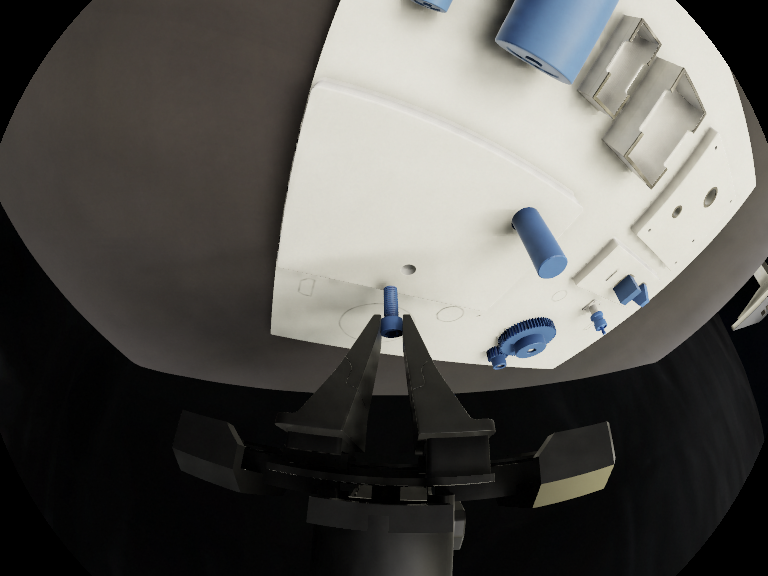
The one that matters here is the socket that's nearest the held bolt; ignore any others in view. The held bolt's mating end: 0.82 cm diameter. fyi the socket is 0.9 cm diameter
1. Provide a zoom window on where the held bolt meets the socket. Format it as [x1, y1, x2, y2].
[350, 250, 450, 350]
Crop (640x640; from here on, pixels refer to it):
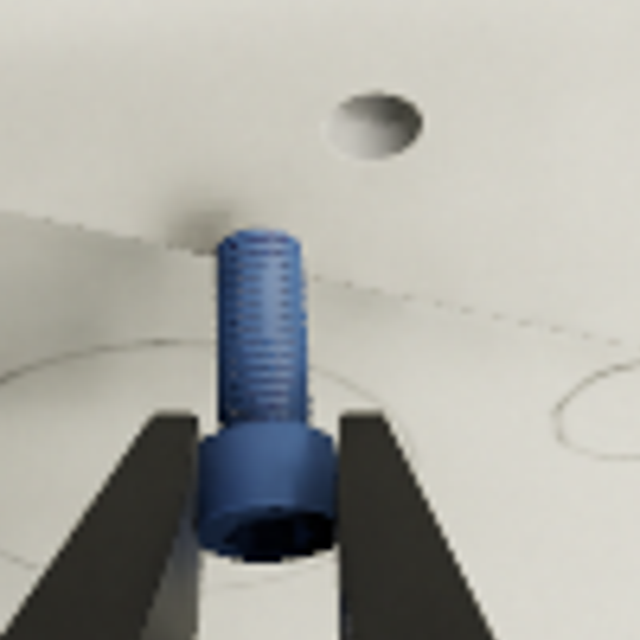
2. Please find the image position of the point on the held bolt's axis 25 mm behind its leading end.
(267, 501)
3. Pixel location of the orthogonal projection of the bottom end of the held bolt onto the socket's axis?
(380, 193)
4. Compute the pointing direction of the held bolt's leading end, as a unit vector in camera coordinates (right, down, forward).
[-0.02, -0.85, 0.53]
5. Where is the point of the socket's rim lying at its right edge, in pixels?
(422, 124)
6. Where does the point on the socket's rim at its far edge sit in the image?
(374, 160)
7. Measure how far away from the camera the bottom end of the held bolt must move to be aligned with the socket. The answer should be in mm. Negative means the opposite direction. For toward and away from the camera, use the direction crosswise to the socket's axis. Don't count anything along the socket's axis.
-6.8
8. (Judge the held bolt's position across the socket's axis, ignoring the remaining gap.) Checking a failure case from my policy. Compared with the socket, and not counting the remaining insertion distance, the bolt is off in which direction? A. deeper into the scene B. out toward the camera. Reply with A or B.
A
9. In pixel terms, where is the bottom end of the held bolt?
(258, 251)
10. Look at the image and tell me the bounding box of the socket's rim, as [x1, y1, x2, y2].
[323, 94, 421, 161]
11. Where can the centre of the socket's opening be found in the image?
(372, 128)
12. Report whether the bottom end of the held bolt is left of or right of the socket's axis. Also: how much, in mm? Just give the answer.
Left, 11.3 mm
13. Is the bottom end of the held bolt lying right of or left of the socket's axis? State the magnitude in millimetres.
Left, 11.3 mm
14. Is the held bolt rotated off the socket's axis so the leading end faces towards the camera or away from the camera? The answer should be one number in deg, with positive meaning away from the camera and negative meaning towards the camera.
-7.0
